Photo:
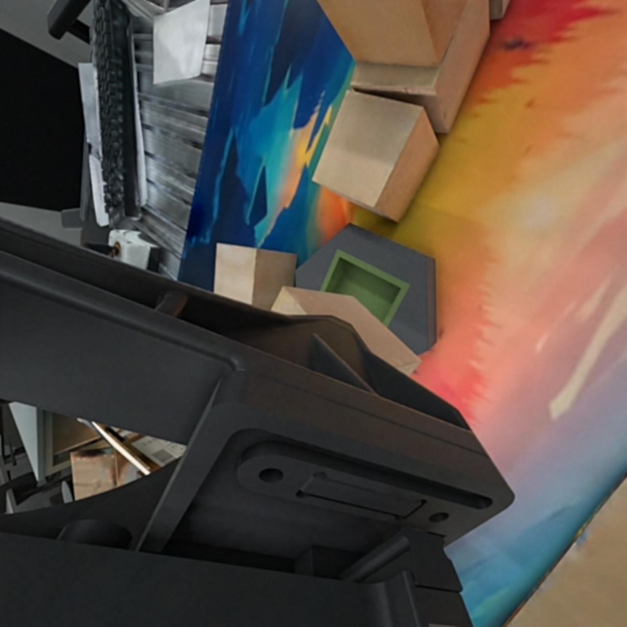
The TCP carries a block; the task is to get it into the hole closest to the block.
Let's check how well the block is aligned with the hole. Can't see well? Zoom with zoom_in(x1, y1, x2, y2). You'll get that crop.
zoom_in(220, 150, 520, 450)
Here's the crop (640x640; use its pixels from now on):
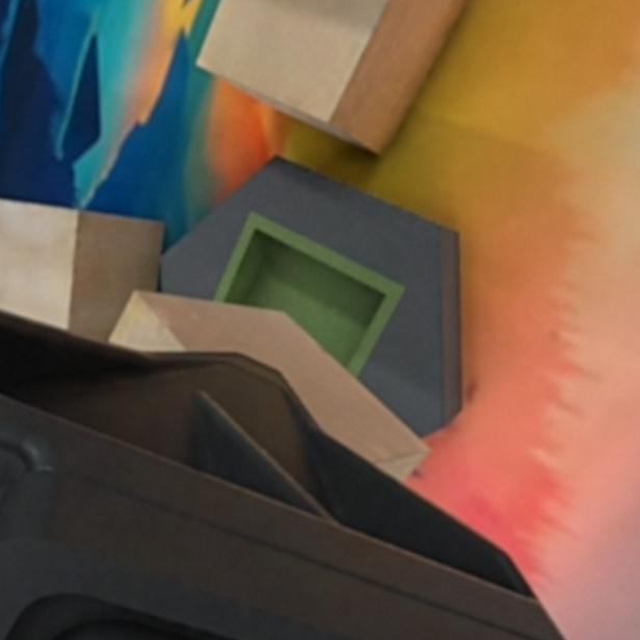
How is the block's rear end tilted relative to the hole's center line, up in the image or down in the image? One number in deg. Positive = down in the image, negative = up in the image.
-10.2
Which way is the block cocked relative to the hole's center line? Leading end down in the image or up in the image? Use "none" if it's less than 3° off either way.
down
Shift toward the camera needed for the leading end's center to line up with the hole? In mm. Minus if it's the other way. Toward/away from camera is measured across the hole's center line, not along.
-14.8
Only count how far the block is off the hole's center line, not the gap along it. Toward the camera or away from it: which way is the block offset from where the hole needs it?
Toward
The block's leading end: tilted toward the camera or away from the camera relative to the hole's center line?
toward
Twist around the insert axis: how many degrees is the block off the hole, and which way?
8.5°, clockwise
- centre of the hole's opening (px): (282, 331)
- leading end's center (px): (290, 452)
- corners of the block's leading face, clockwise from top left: (284, 311), (432, 450), (297, 599), (190, 453)
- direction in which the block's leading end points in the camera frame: [0.69, 0.04, 0.72]
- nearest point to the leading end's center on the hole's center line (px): (209, 342)
